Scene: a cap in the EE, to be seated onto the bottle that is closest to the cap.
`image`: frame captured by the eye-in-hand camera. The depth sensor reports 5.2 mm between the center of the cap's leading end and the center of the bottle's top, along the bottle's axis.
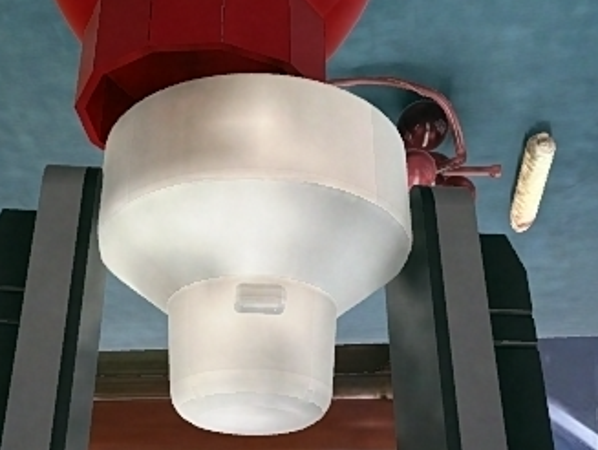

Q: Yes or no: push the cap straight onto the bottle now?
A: No. Shift the cap 7.5 mm to the left and 2.1 mm nearer to the camera. Then push it straight on.

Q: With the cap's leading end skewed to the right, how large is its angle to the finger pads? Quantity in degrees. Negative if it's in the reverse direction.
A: 0.2

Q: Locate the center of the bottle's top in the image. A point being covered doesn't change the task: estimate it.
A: (202, 121)

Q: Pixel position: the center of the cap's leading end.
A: (254, 162)

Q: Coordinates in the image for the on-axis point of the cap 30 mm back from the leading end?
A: (251, 369)

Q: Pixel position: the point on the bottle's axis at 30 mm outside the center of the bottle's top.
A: (192, 323)

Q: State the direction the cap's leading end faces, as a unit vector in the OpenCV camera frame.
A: [0.02, -0.88, 0.47]

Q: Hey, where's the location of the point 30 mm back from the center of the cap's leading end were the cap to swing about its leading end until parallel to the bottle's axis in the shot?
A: (251, 370)
